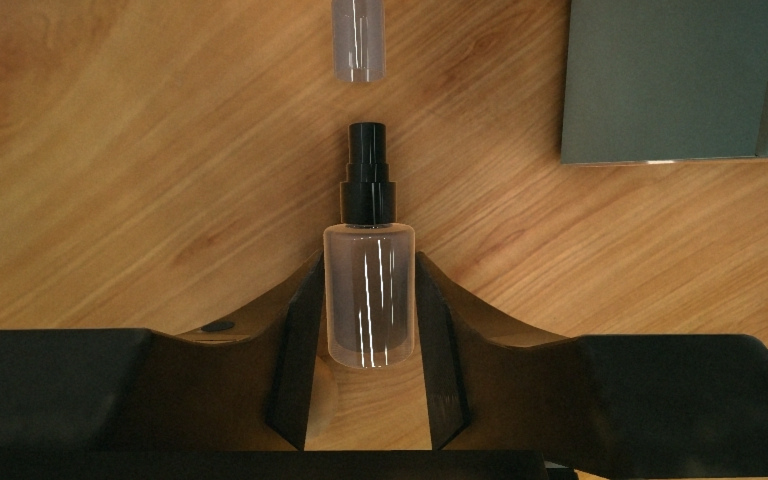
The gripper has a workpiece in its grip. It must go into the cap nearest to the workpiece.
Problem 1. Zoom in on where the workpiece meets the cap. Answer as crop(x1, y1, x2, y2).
crop(170, 0, 460, 290)
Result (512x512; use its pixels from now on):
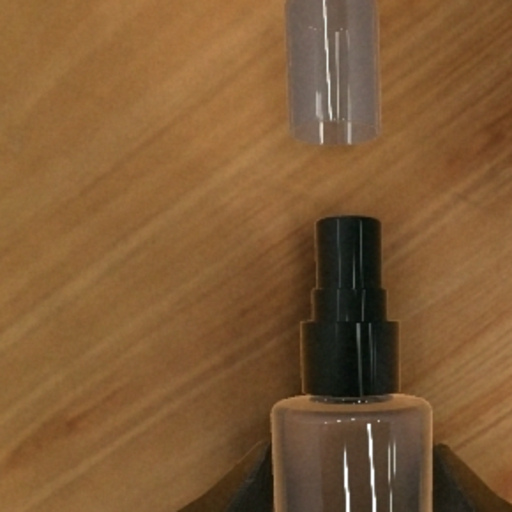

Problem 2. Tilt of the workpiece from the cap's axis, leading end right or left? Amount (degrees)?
1° right

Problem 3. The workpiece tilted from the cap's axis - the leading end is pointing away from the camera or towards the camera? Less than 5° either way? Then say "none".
none

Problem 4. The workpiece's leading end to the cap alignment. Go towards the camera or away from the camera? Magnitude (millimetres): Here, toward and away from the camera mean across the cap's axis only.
2.6 mm towards

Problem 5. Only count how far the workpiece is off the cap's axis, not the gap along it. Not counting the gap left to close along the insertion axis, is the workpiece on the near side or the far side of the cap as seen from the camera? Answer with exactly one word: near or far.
far

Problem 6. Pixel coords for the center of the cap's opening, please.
(335,133)

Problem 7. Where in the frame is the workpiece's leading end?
(348,220)

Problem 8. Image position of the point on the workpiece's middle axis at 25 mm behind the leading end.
(350,335)

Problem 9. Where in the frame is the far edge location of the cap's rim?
(335,144)

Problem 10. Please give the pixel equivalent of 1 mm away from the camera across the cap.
1.3

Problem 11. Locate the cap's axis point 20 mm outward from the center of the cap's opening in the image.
(338,233)

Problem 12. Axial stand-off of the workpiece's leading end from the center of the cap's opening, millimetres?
16.9 mm

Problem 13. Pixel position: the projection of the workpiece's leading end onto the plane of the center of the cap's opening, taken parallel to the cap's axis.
(346,137)
